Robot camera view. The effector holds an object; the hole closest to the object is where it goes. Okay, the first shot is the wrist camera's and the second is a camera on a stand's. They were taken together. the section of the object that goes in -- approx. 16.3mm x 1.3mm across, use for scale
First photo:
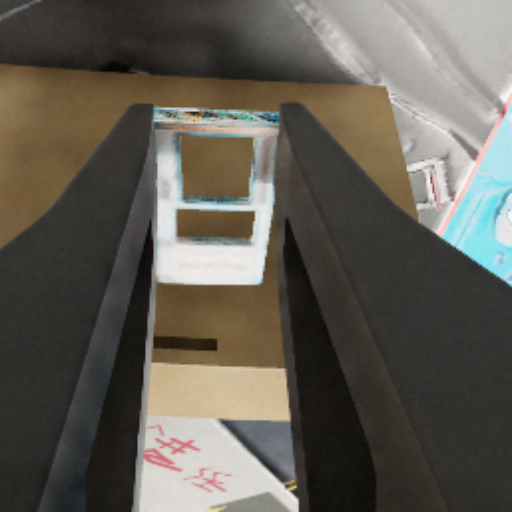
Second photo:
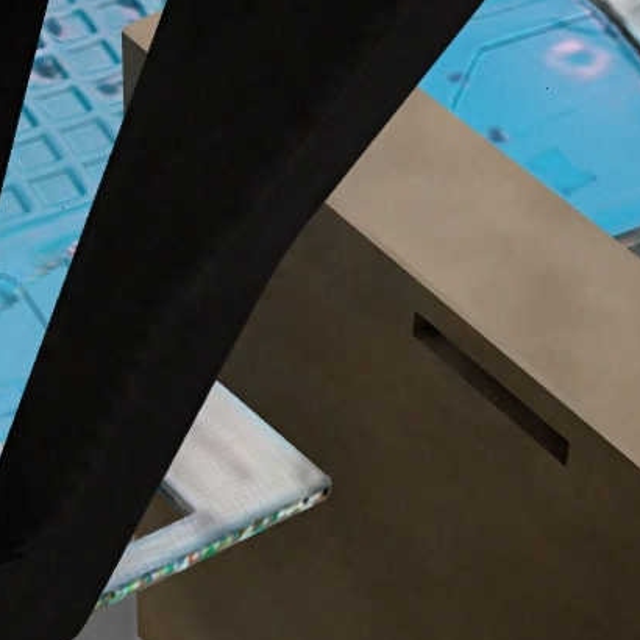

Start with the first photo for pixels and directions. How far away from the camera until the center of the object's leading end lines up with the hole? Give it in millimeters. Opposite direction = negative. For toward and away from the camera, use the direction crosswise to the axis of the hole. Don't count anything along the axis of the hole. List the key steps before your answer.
The first photo: leading end at (208, 281), hole at (163, 342)
The second photo: leading end at (266, 426), hole at (488, 386)
Let g be the gap along the axis, d the offset away from the first photo's camera, and s the offset to the right in the first photo
s ≈ 6.3 mm
In the first photo it looks 9.7 mm out along the axis: 0.62 g + 0.78 d - 0.02 s = 9.7
In the second photo it looks 15.7 mm out along the axis: 0.86 g + 0.43 d + 0.28 s = 15.7
Solving: g = 16.4 mm, d = -0.5 mm
Answer: 0.5
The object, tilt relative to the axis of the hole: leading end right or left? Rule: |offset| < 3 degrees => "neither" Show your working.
Leading end at (208, 281)
30 mm back along its center line: (219, 155)
If it were straight, that would be at (223, 130)
The difference has a component of 2.4 px left
At about 7.67 px/mm, that's 2.4 / 7.67 = 0.3 mm
Its back end leans asin(0.3 / 30) = 1° that way, so its leading end points right
Answer: neither
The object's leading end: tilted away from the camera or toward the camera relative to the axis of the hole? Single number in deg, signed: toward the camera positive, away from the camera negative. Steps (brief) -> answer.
If it were straight, the object would be seen about 43° from end-on
It's seen about 33° from end-on
Its back end leans 43 - 33 = 10° toward the camera, so its leading end points away from the camera
Answer: -10
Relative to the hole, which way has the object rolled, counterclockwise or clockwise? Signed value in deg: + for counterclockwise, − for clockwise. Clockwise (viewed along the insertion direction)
1
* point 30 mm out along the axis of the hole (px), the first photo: (171, 213)
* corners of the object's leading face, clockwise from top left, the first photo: (156, 276), (259, 279), (260, 286), (156, 283)
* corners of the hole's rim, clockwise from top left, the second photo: (414, 309), (569, 442), (565, 467), (412, 334)
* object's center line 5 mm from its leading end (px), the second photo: (213, 448)
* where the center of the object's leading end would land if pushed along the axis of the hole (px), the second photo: (435, 334)
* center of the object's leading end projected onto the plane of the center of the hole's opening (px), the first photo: (201, 347)
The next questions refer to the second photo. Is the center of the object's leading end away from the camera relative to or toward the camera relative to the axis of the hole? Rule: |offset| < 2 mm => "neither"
away
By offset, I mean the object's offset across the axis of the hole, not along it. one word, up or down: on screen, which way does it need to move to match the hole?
down
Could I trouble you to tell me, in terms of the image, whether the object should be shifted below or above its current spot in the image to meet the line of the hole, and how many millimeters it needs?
Below, 5.5 mm
